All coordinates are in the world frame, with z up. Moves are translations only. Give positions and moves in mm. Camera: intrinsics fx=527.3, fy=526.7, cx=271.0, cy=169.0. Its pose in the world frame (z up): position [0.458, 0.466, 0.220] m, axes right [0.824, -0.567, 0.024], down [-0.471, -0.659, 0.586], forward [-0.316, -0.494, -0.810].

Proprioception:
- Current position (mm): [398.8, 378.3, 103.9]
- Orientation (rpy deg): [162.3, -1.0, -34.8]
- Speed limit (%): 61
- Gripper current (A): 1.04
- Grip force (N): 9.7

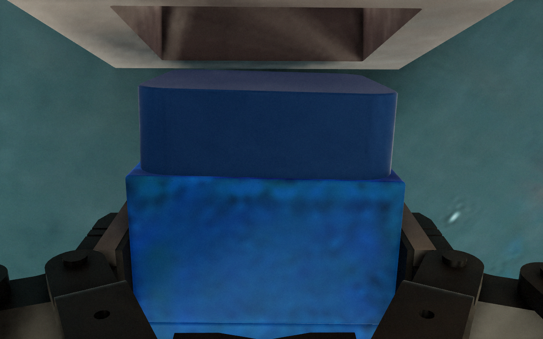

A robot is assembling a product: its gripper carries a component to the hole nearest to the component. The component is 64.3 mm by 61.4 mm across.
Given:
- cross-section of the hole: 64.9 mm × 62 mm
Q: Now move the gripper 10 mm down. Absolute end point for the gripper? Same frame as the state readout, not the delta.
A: [398.8, 378.3, 93.9]
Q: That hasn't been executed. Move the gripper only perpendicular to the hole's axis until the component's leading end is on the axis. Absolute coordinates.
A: [399.5, 380.9, 107.6]
